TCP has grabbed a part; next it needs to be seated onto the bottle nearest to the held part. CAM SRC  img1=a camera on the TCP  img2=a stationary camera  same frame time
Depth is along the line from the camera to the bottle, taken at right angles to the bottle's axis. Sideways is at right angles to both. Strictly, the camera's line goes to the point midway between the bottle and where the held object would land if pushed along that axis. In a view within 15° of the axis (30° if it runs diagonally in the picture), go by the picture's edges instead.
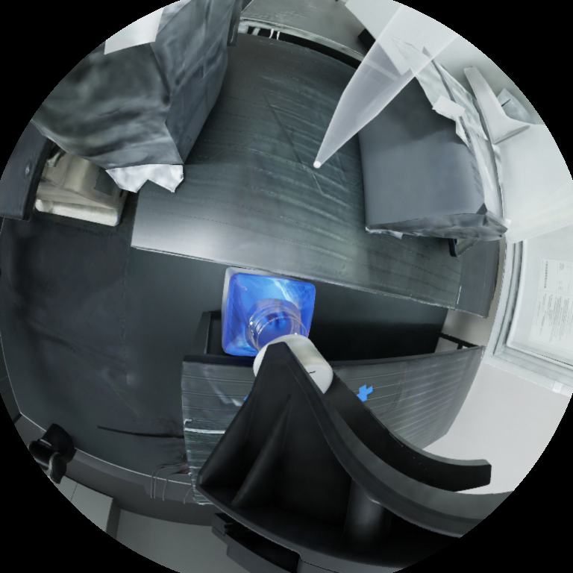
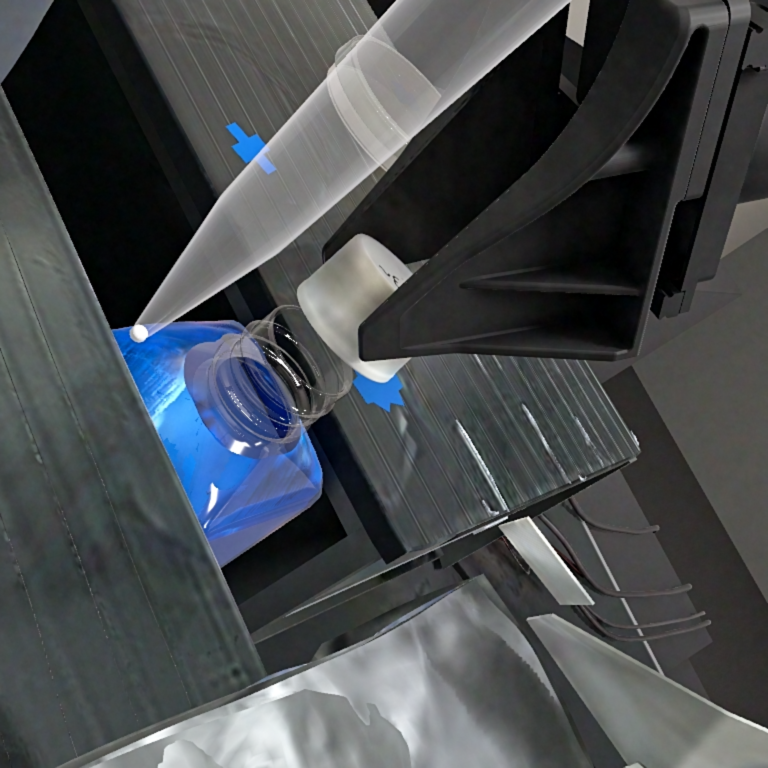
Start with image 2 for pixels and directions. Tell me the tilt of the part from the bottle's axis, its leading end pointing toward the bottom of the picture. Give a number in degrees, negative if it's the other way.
4
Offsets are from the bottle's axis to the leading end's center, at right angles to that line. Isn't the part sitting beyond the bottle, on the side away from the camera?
Yes
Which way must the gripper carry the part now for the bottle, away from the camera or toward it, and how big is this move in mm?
Toward the camera, 12 mm.
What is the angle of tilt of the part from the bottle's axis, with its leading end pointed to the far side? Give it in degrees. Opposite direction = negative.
-14
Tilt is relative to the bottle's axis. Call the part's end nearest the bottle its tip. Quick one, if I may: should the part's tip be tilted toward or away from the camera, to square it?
Away
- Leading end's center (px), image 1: [285, 361]
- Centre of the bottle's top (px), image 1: [282, 341]
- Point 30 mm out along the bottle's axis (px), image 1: [299, 363]
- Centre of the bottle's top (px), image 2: [313, 349]
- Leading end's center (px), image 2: [343, 333]
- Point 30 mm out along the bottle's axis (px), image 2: [380, 294]
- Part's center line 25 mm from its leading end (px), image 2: [401, 280]
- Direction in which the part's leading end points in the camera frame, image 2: [-0.71, 0.64, 0.30]
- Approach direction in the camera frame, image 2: [-0.69, 0.51, 0.51]
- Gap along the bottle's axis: 0.005 m
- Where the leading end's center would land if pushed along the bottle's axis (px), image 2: [333, 342]
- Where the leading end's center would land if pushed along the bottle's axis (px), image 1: [282, 357]
